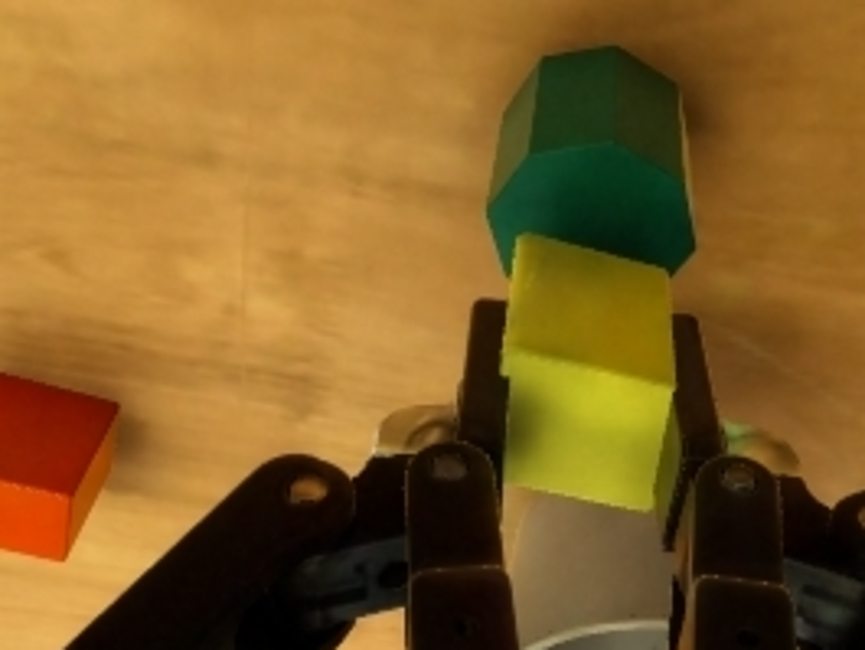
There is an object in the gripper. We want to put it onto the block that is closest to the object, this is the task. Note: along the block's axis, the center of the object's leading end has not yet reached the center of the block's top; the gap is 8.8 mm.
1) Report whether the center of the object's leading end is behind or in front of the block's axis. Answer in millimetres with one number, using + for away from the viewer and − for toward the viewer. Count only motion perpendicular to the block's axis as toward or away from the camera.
11.8
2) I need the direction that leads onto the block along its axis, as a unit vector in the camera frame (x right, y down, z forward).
[0.01, -0.64, 0.77]
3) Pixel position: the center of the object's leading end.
(586, 311)
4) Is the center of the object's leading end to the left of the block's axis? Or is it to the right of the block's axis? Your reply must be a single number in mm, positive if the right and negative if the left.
-0.3
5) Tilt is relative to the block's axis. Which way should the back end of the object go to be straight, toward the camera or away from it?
Away from the camera, by 4°.
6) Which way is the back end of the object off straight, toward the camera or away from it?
Toward the camera, by 4°.
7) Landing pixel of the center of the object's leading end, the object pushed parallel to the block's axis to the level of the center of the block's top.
(588, 282)
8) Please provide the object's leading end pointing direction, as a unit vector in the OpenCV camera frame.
[-0.01, -0.59, 0.81]
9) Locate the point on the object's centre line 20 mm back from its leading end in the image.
(585, 380)
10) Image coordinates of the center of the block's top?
(592, 232)
